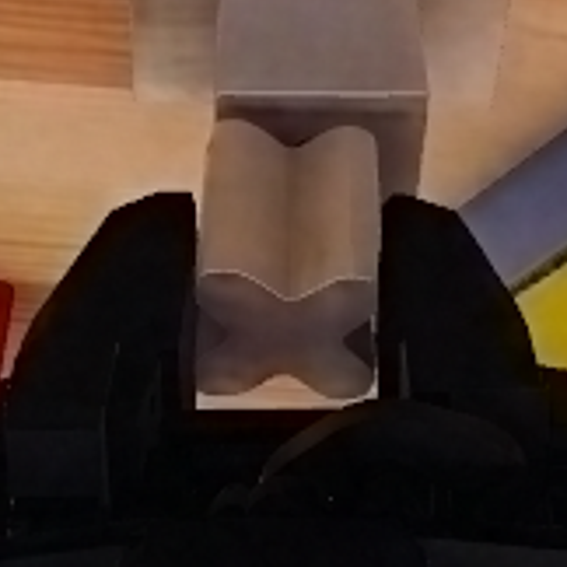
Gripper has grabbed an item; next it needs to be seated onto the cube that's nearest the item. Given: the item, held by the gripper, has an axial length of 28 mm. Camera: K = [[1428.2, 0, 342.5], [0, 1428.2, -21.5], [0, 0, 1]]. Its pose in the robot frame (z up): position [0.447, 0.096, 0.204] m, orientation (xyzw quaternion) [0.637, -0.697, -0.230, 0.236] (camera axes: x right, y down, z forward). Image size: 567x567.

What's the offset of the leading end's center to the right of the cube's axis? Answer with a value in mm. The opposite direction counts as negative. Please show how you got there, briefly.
Leading end at [289, 184], cube at [319, 168]
Gap along the axis ≈ 3.3 mm
Pushed straight on, it lands at [288, 167]
Its miss has a component of 30.4 px to the left
Scale that way ≈ 6.9 px/mm
Offset = 30.4 / 6.9 = 4.4 mm
So: -4.4

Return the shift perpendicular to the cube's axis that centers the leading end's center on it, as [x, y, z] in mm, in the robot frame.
[-0.7, -4.4, 0.0]

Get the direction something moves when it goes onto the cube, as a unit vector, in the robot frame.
[0.00, 0.00, -1.00]

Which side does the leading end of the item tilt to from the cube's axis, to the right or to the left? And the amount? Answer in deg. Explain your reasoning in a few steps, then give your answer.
Leading end at [289, 184]
20 mm back along its center line: [287, 291]
If it were straight, that would be at [290, 295]
The difference has a component of 2.5 px to the left
At about 7.58 px/mm, that's 2.5 / 7.58 = 0.3 mm
Its back end leans asin(0.3 / 20) = 1° that way, so its leading end points to the right
So: 1 degree right

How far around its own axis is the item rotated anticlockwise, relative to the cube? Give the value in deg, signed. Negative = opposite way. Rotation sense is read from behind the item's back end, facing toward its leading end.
-1

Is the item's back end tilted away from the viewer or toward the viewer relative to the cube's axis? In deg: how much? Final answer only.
2 degrees toward

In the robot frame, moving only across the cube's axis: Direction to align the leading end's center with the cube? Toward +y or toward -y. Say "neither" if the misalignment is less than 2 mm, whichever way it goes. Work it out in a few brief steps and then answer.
Move to the right ≈ 4.4 mm, along [-0.08, -1.00, 0.00]
Move away from the viewer ≈ 0.4 mm, along [-1.00, 0.08, 0.00]
y: 4.4 × -1.0 + 0.4 × 0.08 = -4.4 mm
So: -y

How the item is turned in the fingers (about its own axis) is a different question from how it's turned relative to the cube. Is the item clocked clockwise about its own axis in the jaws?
yes

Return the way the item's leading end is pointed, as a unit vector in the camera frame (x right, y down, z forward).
[-0.02, -0.59, 0.81]
